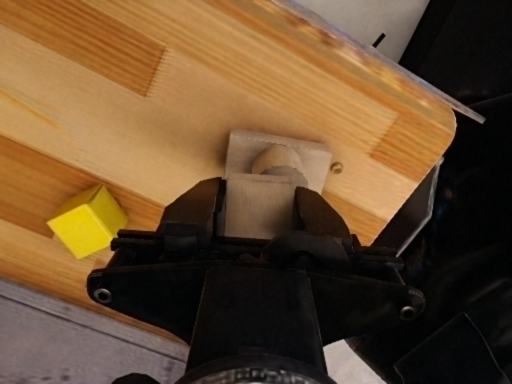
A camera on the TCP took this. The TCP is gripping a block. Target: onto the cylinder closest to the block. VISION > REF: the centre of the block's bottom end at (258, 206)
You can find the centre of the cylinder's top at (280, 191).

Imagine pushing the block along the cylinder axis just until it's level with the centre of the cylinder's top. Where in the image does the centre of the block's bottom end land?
(257, 189)
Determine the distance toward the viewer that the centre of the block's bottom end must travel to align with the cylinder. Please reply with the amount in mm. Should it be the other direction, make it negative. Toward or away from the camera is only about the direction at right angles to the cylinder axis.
-2.1
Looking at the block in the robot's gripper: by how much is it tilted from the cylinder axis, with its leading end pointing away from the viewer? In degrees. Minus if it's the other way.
14
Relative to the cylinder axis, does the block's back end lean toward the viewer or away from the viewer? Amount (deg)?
14° toward
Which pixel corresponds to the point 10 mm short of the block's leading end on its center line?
(258, 211)
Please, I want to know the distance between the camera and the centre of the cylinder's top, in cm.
19.8 cm
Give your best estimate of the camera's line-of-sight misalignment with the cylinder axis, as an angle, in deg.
26
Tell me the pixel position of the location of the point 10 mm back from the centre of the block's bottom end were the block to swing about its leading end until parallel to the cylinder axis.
(258, 216)
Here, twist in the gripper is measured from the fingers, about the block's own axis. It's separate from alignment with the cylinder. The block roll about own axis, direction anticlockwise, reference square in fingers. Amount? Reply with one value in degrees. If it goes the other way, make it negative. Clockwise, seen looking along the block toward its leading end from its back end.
0
